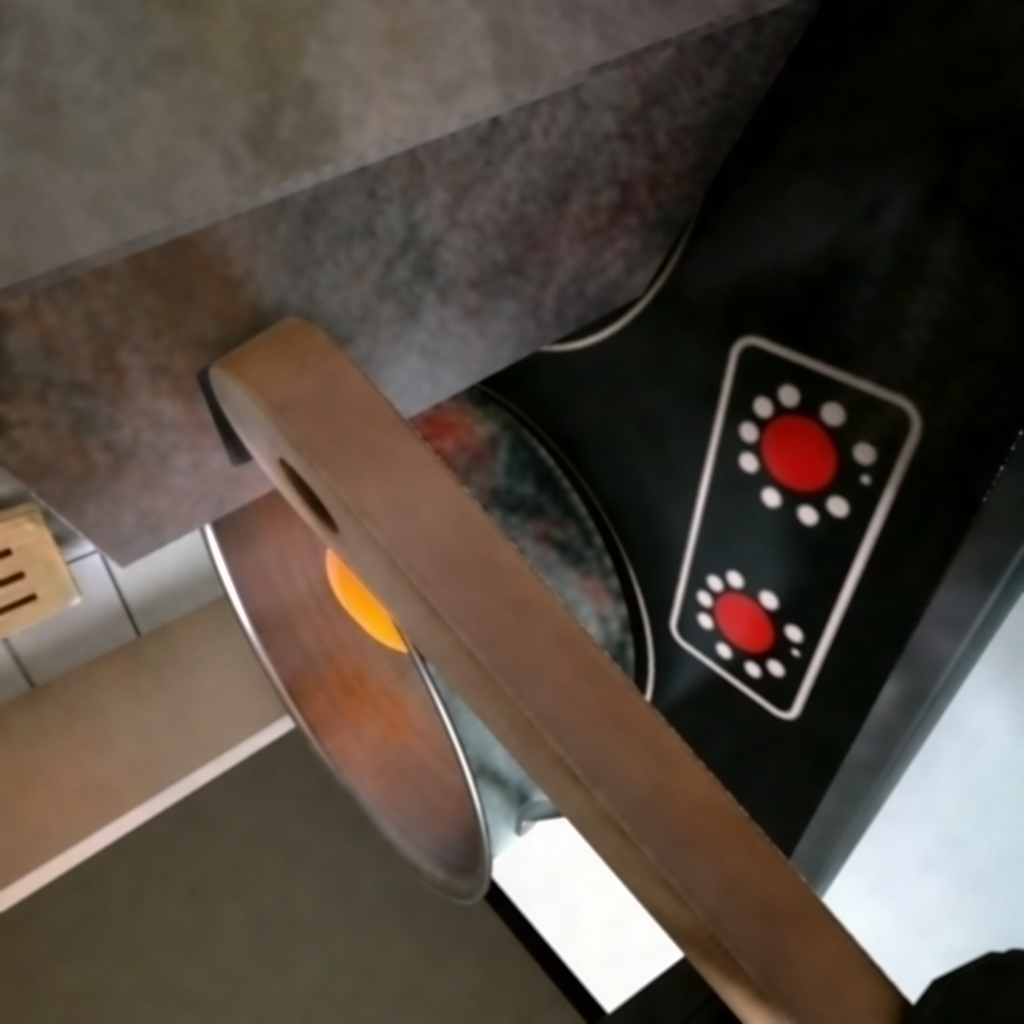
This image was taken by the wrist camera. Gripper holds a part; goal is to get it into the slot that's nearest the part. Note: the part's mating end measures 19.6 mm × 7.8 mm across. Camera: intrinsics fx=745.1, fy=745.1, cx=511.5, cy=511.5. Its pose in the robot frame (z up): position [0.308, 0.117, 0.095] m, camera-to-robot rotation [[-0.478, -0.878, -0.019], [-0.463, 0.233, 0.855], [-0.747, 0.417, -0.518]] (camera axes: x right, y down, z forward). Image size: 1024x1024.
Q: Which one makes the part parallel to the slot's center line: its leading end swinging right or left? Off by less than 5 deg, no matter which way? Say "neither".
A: right
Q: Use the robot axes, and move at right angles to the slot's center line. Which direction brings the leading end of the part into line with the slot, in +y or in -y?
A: +y
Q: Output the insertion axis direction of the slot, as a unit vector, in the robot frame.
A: [0.98, 0.20, 0.00]
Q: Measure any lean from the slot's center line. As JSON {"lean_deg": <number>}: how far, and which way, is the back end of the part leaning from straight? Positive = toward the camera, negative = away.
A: {"lean_deg": -3}
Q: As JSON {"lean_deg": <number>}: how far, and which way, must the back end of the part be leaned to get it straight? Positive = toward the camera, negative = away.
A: {"lean_deg": 3}
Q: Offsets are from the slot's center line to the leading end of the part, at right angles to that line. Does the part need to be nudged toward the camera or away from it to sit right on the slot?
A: Away from it
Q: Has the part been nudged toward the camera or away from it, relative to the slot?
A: Toward it
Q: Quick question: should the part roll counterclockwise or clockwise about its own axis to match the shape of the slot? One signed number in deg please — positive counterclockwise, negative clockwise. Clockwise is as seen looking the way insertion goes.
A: 0
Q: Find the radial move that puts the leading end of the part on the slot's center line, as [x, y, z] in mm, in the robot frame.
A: [-2.6, 12.4, -4.0]
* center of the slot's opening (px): (266, 403)
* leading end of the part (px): (247, 357)
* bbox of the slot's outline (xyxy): [193, 319, 319, 469]
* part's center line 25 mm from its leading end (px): (442, 581)
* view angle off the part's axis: 65 deg
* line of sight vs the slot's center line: 65 deg
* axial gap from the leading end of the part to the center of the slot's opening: 1.9 mm
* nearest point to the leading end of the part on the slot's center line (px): (276, 418)
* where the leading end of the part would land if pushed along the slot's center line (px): (235, 339)
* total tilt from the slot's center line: 8 deg
